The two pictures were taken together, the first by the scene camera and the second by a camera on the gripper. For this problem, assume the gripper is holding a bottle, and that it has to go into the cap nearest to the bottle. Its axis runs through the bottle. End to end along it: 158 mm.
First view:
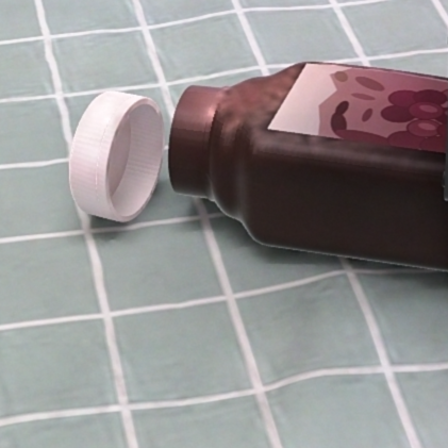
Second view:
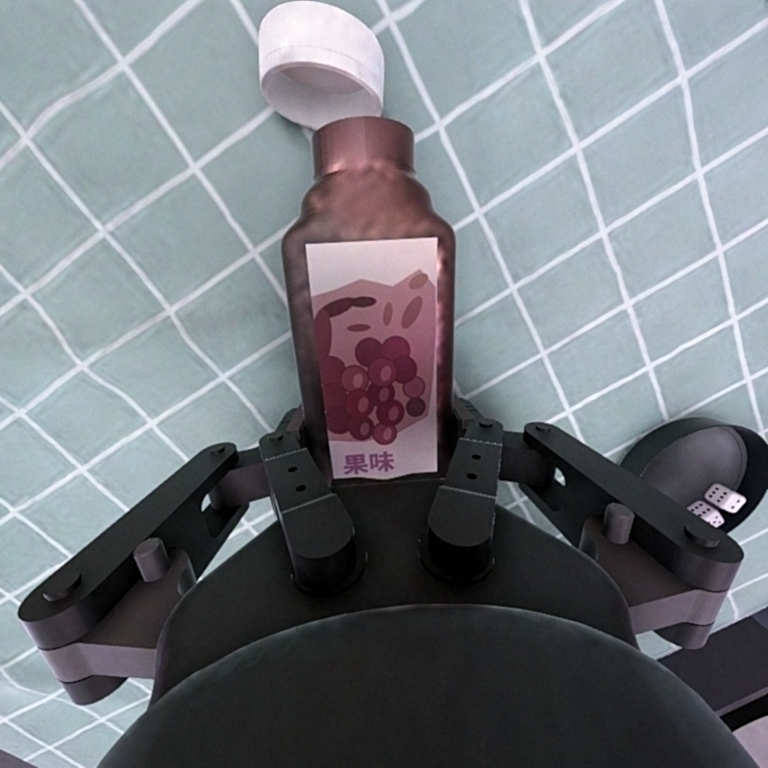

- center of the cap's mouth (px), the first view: (135, 160)
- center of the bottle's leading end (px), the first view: (186, 139)
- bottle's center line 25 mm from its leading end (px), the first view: (260, 149)
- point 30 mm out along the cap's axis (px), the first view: (219, 179)
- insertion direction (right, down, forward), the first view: [-0.89, -0.23, 0.39]
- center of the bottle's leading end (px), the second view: (362, 143)
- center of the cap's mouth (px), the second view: (323, 103)
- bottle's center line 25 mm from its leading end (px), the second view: (367, 221)
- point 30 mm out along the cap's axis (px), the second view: (322, 201)
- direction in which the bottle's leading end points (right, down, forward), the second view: [-0.06, -0.96, -0.29]
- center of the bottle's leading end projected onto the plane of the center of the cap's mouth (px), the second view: (364, 104)
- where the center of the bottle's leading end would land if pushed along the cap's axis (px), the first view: (156, 132)

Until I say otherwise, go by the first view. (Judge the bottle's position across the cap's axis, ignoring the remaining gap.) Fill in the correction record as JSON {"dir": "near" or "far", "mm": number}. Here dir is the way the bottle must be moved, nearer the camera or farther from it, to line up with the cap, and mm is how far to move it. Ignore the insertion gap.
{"dir": "near", "mm": 10.3}

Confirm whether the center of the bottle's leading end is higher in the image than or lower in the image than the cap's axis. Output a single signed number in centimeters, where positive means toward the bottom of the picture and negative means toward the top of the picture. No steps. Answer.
-1.00

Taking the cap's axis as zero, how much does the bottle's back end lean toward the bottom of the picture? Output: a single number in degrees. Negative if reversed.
-5

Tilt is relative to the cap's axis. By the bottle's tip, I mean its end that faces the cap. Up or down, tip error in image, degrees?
Down 5°

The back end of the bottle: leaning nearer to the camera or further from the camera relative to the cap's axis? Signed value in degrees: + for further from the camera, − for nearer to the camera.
6
